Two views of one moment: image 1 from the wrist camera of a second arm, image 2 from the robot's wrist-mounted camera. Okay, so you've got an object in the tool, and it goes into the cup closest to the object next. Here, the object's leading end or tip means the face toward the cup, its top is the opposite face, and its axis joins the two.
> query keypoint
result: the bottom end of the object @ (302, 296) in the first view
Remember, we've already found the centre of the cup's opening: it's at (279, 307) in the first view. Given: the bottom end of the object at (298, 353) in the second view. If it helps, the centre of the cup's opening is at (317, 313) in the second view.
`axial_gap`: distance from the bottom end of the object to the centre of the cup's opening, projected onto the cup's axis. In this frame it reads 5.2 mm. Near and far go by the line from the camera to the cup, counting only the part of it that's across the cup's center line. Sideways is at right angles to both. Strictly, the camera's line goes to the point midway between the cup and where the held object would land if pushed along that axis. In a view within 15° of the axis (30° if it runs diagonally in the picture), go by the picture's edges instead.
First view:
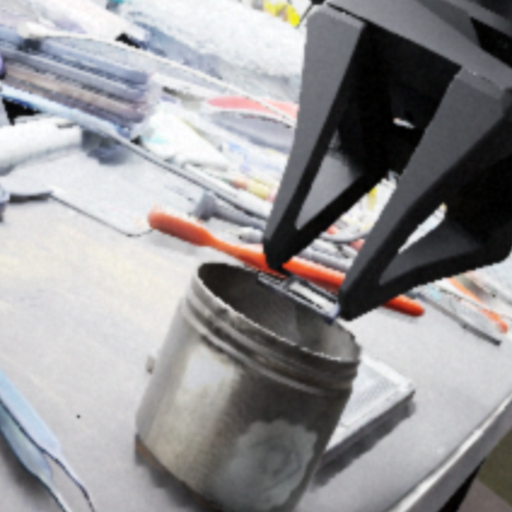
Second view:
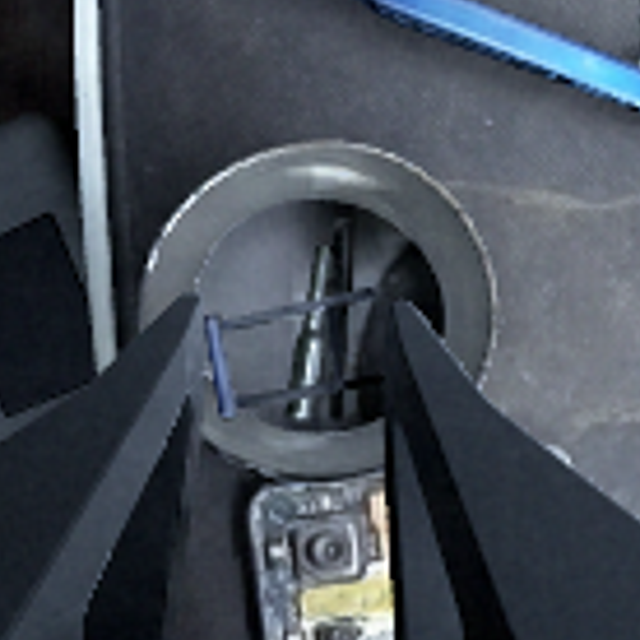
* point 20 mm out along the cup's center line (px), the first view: (301, 246)
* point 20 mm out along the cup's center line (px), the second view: (318, 310)
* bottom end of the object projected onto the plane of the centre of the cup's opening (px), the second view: (298, 352)
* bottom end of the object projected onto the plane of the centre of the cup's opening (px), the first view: (296, 311)
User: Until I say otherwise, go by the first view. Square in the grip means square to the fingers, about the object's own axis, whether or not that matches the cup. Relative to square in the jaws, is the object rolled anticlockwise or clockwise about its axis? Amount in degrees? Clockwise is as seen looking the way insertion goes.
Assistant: anticlockwise, 13 degrees
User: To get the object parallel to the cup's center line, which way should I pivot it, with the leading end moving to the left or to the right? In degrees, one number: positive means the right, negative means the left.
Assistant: -5
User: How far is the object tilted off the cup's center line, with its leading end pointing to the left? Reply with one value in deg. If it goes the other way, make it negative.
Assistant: -5
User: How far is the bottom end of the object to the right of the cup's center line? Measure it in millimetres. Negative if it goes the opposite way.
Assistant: +5.2
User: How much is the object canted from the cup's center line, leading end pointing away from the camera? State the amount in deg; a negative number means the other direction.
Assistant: +12
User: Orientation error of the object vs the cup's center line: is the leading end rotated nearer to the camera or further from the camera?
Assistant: further
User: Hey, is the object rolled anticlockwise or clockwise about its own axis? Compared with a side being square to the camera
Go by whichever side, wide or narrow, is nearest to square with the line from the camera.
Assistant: clockwise
